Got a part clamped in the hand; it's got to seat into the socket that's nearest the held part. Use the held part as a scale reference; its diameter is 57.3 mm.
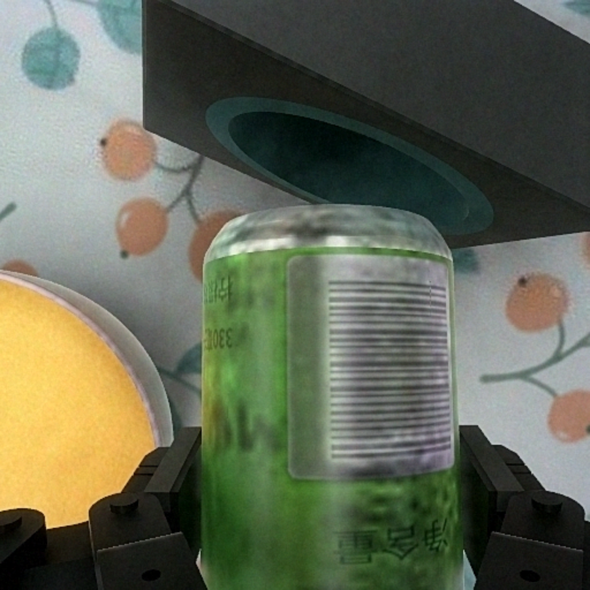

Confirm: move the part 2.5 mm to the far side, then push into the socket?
No. That move goes the wrong way. Tilt the part's back end 21° left, pivoting on its leading end. Shift the part 2.5 mm to the near side. Then slide it straight in.
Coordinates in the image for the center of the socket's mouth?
[345, 175]
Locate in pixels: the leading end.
[326, 229]
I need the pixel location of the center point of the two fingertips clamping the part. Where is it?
[328, 467]
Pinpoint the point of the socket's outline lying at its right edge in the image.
[463, 220]
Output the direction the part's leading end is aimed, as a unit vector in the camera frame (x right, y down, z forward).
[-0.01, -0.99, 0.11]
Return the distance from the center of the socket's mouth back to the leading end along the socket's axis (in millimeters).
13.0 mm
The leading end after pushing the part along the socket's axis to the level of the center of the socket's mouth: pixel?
[345, 179]
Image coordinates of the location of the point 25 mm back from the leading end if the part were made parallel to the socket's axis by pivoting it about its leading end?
[288, 328]
